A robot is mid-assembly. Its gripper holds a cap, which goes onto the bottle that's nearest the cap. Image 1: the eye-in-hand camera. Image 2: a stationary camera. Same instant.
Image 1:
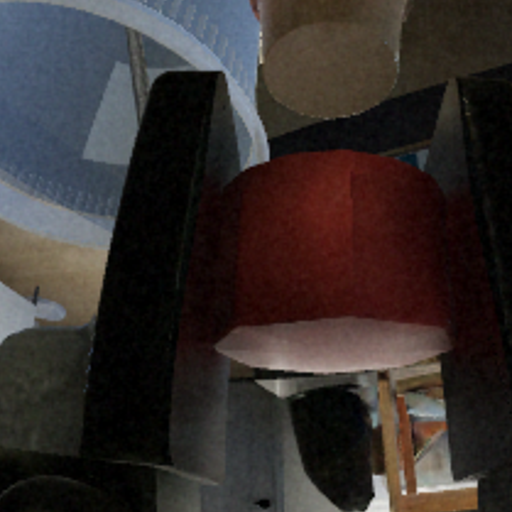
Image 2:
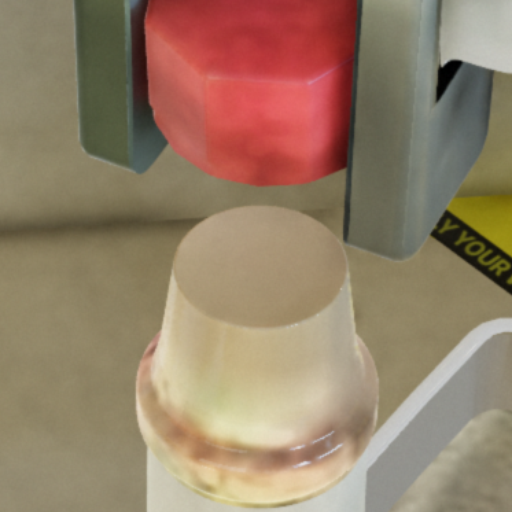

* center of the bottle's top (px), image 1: (330,74)
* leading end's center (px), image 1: (331,214)
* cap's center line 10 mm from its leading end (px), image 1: (333,305)
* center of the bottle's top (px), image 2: (260,265)
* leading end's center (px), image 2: (274,93)
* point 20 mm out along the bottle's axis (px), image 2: (263,124)
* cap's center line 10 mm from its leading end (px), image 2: (273,23)
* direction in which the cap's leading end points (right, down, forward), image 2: [0.03, 0.67, 0.74]
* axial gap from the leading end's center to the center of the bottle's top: 22.7 mm
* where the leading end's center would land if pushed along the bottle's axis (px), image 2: (270,255)
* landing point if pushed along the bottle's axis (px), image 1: (332,64)
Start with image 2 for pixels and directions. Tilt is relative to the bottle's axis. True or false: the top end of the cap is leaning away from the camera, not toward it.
False
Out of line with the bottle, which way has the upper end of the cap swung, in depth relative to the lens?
Toward the lens
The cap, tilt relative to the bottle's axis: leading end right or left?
right
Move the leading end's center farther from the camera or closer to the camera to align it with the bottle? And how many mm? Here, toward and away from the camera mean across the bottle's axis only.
closer, 1.5 mm
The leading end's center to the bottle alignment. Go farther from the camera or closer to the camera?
closer
